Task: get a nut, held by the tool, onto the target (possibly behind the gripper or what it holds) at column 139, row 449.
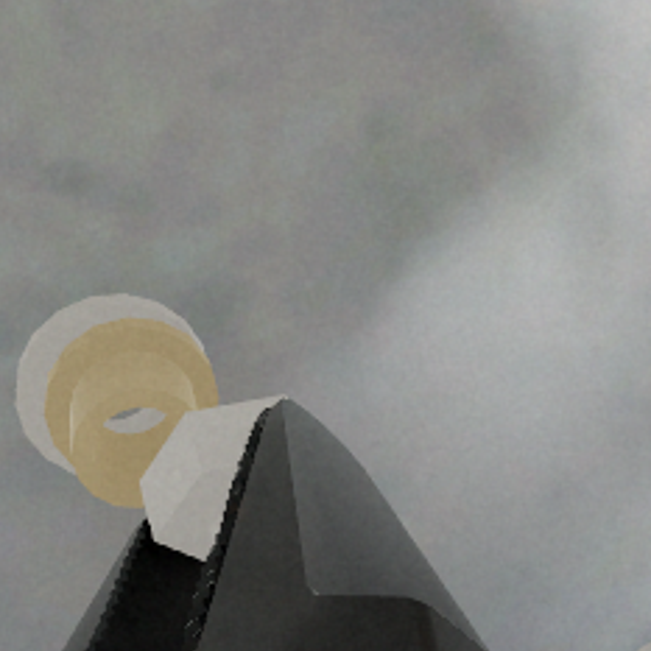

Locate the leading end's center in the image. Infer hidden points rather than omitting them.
(235, 462)

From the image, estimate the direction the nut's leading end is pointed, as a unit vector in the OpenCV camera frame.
[-0.27, -0.59, 0.76]

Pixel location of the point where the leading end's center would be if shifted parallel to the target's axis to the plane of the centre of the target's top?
(217, 405)

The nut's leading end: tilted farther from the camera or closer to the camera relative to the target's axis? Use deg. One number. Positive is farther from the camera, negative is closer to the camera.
-19.2

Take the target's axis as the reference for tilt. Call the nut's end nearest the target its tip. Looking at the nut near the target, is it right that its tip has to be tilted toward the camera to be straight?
No

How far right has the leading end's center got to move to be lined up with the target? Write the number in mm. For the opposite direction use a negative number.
-6.3

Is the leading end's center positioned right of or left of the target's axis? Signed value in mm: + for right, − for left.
6.3

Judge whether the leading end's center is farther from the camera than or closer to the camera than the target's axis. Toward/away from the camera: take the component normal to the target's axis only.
Closer

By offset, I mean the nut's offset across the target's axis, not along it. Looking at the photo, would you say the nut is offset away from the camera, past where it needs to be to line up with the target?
No

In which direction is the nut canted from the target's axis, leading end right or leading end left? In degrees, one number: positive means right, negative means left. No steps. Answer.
-1.4
